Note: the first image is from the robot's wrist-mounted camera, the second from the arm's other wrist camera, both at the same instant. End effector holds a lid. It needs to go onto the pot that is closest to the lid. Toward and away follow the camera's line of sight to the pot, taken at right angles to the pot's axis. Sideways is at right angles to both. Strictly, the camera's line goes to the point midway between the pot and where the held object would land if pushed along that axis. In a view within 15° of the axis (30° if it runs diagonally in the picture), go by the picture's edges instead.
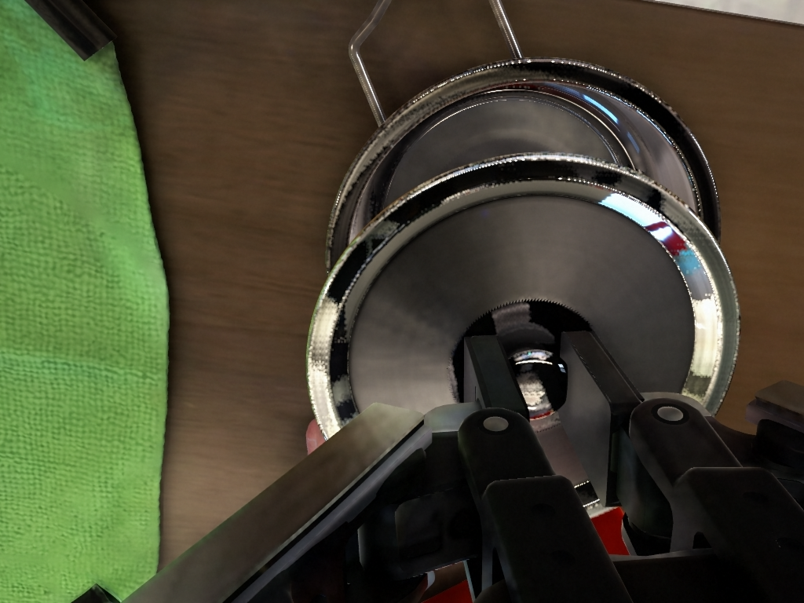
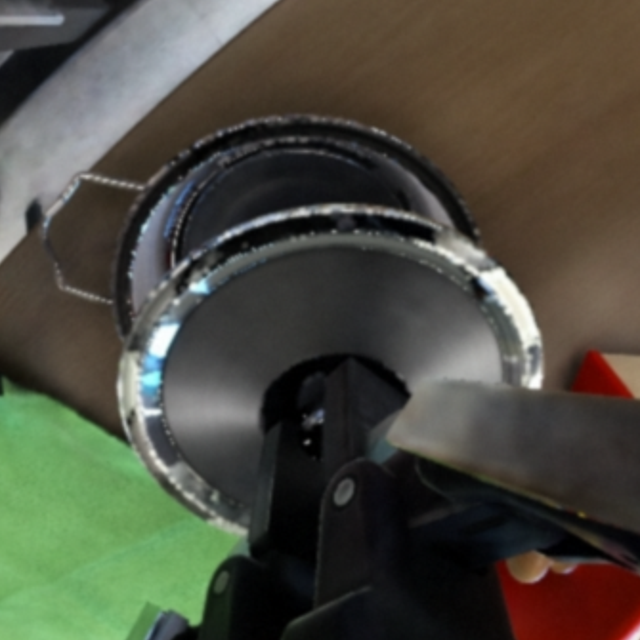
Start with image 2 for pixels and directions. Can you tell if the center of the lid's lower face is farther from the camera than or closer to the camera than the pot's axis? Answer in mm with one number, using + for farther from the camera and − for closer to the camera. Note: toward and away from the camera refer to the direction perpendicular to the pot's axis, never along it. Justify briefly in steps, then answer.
Image 2: leading end at (335, 407), pot at (300, 309)
Image 1: leading end at (522, 360), pot at (524, 263)
Let g be the gap along the axis, d the offset away from image 2's camera, and s the offset to the right in image 2
s ≈ 6.1 mm
In image 2 it looks 23.1 mm out along the axis: 0.49 g + 0.87 d - 0.04 s = 23.1
In image 1 it looks -9.9 mm across the axis (right is positive): -0.94 d + 0.34 s = -9.9
Solving: g = 25.0 mm, d = 12.7 mm
Answer: 12.7

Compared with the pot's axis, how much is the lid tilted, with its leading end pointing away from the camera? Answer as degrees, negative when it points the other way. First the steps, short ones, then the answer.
Leading end at (335, 407)
10 mm back along its center line: (339, 435)
If it were straight, that would be at (338, 436)
The difference has a component of 0.6 px closer to the camera
At about 3.37 px/mm, that's 0.6 / 3.37 = 0.2 mm
Its tail end leans asin(0.2 / 10) = 1° that way, so its leading end points farther from the camera
Answer: 1

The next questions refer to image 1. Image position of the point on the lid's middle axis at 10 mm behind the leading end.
(531, 383)

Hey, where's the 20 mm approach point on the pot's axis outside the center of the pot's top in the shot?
(541, 298)

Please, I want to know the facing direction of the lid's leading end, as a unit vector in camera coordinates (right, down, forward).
[-0.06, -0.43, 0.90]

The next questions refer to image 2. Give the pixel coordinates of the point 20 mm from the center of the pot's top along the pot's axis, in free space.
(303, 352)

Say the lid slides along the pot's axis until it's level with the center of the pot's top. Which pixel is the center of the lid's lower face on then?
(327, 349)

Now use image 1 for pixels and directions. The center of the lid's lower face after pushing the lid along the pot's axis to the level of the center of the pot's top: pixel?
(504, 311)
